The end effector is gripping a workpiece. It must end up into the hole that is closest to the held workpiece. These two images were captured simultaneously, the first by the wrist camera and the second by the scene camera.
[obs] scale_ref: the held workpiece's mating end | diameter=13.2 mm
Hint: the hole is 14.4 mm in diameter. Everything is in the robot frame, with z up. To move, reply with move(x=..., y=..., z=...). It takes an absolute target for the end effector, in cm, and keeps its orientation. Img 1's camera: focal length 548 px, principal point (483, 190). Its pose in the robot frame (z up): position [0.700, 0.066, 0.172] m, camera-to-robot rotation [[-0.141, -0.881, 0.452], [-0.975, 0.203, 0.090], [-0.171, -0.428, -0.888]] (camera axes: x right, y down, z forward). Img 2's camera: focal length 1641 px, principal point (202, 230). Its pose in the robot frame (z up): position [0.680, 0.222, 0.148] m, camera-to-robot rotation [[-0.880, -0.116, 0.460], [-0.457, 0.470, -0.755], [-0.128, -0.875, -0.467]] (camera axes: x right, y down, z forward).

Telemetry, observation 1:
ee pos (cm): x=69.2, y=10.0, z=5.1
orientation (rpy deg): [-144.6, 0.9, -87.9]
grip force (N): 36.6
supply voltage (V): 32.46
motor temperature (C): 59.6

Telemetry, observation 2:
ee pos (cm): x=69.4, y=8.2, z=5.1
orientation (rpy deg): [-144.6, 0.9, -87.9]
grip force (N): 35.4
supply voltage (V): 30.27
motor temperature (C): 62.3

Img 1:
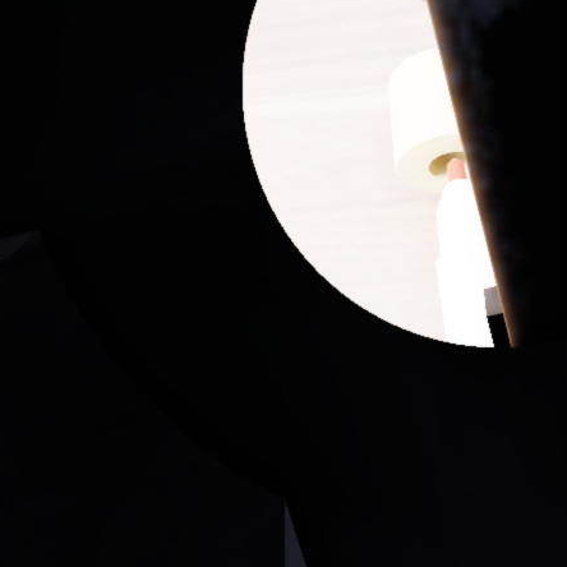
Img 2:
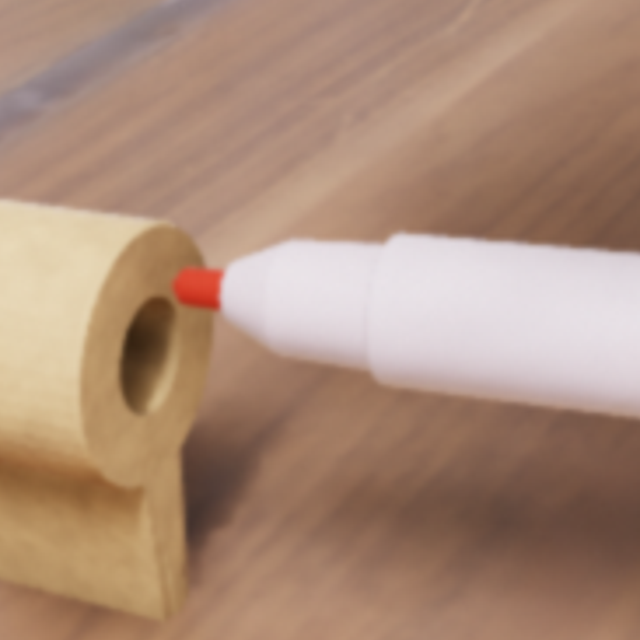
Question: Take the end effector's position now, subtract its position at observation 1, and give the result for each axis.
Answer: x=0.2, y=-1.8, z=0.0
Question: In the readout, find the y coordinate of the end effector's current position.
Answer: 8.2 cm
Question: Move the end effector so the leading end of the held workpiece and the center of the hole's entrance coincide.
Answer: move(x=69.7, y=8.3, z=4.1)
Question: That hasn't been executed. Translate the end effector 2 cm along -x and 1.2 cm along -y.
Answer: move(x=67.4, y=7.0, z=5.1)
